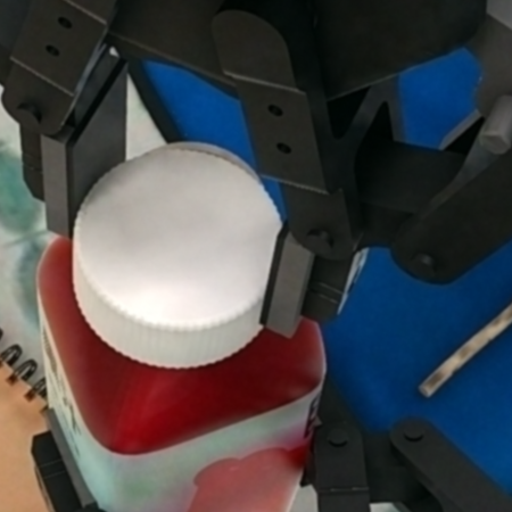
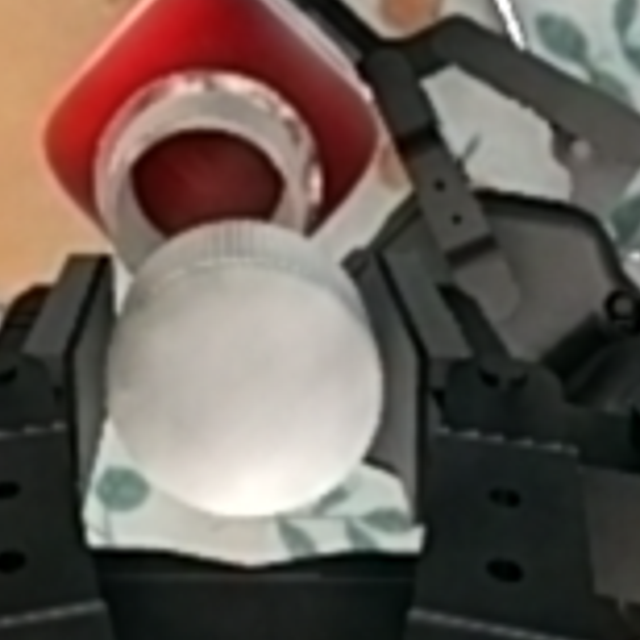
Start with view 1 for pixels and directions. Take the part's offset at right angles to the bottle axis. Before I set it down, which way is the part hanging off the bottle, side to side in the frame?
Left
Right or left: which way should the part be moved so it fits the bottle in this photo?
right
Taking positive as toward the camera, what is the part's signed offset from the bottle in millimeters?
+20 mm
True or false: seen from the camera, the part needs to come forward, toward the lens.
False
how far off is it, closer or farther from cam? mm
closer, 20 mm
